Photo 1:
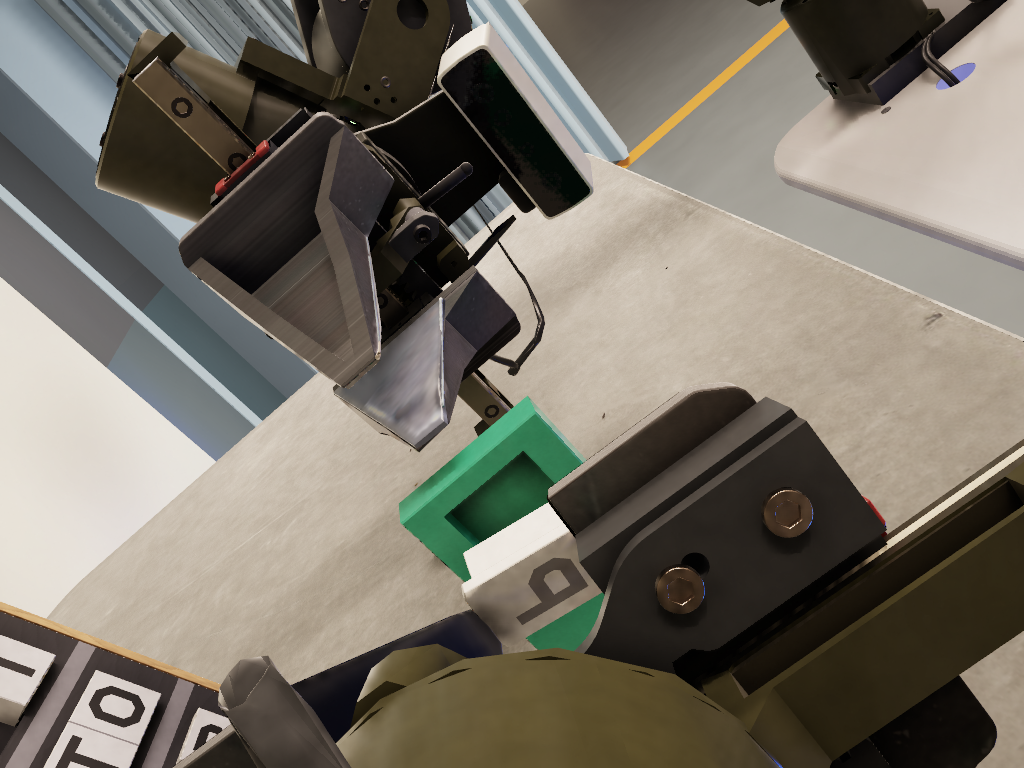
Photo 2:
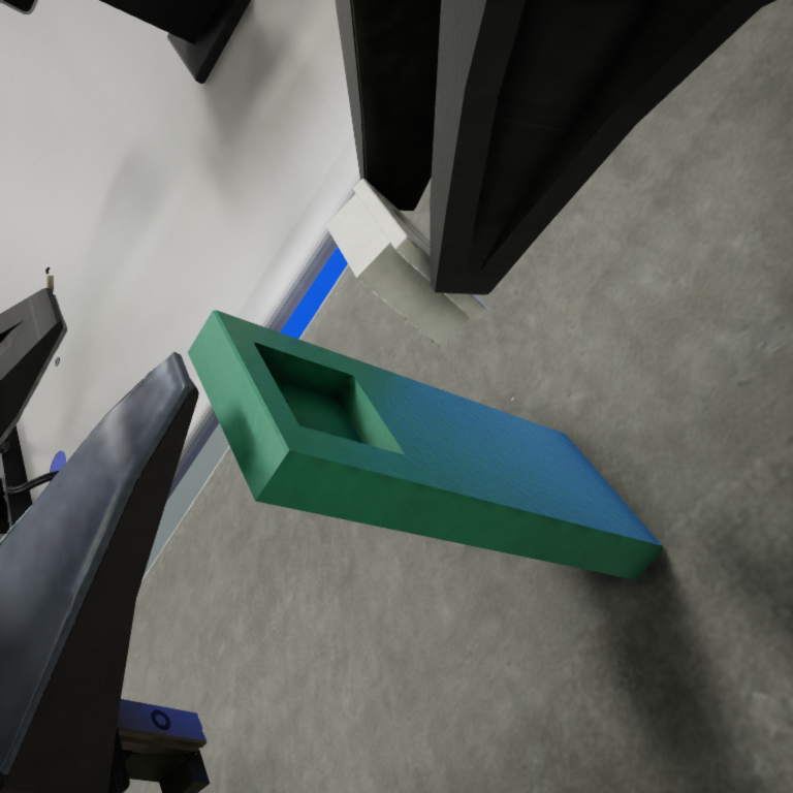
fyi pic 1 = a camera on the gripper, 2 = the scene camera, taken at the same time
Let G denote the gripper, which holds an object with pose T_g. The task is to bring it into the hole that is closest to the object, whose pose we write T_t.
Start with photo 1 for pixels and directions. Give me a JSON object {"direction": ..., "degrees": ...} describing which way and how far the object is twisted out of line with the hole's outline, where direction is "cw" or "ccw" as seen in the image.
{"direction": "cw", "degrees": 10}
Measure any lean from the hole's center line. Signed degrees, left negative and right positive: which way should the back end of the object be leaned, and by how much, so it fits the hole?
-4°
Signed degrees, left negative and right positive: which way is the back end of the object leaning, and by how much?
+4°
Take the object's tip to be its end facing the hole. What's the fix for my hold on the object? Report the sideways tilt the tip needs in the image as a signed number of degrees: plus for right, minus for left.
4°
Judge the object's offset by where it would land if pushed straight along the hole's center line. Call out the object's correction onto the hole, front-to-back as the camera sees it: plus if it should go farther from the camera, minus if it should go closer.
+4 mm
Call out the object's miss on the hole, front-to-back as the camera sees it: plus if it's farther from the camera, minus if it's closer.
-4 mm
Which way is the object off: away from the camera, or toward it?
toward
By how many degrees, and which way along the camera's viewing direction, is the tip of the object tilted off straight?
12° toward the camera
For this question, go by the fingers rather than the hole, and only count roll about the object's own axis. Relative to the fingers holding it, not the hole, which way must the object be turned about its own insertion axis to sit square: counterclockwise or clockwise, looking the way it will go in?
Counterclockwise
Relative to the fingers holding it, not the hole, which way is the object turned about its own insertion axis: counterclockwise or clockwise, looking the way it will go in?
Clockwise
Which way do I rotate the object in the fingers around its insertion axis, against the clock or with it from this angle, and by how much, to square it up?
Against the clock, 7°
